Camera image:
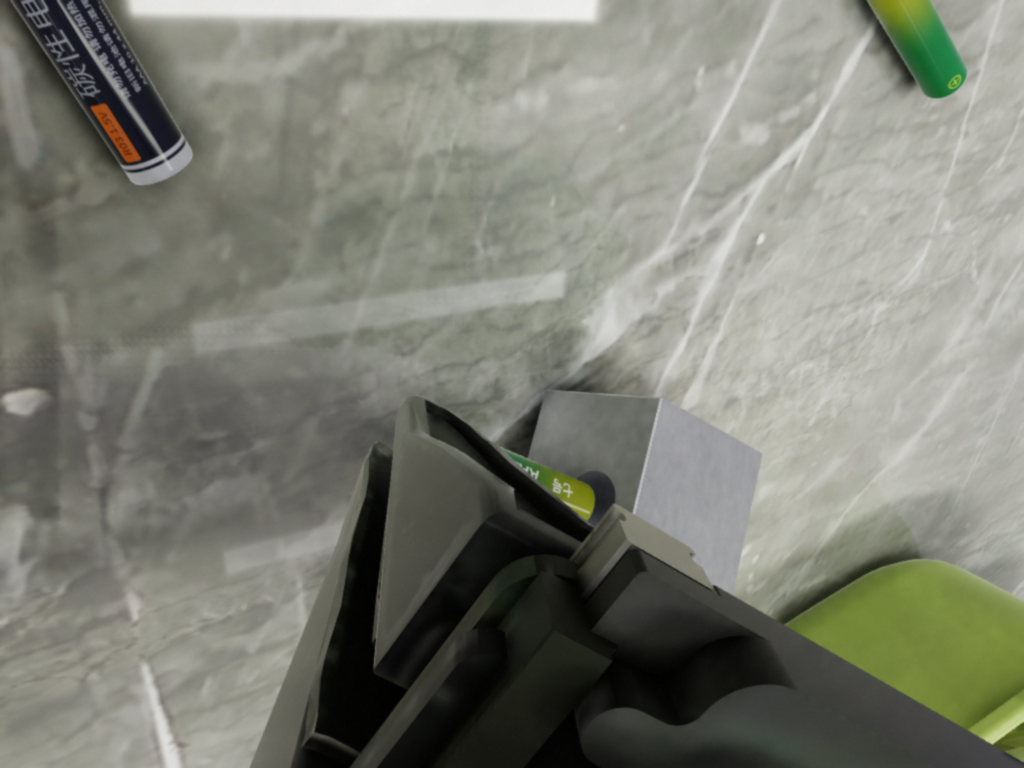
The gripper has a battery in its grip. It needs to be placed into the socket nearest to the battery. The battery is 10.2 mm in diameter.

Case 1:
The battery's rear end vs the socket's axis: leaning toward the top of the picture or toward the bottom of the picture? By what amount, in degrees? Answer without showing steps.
up, 2 deg
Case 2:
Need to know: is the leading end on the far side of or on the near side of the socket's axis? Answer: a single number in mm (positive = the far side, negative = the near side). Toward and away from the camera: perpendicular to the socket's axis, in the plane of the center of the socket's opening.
0
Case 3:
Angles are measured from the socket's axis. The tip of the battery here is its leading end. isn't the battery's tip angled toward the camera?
yes
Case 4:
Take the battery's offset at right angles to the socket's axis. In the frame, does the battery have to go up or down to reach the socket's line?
It has to go up in the frame.
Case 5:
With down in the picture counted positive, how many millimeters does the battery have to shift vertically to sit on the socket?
-2 mm
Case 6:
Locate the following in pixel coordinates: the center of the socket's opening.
[590, 501]
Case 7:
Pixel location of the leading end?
[579, 506]
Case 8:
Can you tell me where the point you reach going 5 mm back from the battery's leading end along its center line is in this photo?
[562, 499]
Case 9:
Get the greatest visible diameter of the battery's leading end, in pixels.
47 px
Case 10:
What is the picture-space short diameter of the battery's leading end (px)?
31 px
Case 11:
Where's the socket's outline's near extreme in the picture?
[613, 509]
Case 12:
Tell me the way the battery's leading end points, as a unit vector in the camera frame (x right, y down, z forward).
[0.76, 0.37, 0.54]
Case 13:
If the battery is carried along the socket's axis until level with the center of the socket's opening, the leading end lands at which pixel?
[587, 508]
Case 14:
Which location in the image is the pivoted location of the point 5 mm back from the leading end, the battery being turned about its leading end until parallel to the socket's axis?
[564, 501]
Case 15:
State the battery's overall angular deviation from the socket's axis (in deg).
9 deg
